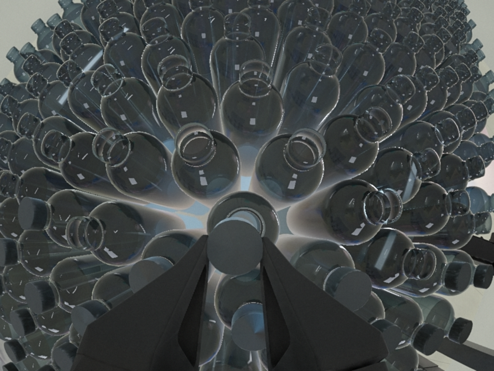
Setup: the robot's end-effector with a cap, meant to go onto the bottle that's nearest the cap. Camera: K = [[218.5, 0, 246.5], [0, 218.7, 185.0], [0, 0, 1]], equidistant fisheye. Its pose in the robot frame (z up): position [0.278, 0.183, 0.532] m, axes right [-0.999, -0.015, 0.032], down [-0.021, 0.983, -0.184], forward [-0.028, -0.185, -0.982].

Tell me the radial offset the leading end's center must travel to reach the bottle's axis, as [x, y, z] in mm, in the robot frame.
[-5.2, -7.9, 0.0]
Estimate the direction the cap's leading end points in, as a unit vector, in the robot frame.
[0.02, -0.12, -0.99]
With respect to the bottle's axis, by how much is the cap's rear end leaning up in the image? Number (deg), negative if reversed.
-7
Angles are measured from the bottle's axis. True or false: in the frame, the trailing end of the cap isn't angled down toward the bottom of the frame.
False
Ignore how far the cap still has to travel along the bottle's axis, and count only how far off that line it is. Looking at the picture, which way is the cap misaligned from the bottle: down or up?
Down
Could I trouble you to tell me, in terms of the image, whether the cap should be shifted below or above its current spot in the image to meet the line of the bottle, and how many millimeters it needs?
Above, 7.8 mm
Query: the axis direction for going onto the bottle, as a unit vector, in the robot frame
[0.00, 0.00, -1.00]
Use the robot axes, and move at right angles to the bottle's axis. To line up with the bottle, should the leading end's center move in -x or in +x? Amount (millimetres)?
5.2 mm -x
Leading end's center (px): [235, 242]
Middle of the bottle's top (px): [244, 228]
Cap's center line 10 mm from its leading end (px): [234, 245]
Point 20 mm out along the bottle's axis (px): [245, 228]
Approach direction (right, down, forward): [-0.03, 0.18, 0.98]
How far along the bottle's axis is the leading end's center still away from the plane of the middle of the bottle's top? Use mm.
Unclear from nearly end-on: about 0 to 13 mm. A look from the side would help.
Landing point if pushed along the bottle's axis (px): [235, 241]
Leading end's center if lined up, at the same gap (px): [244, 228]
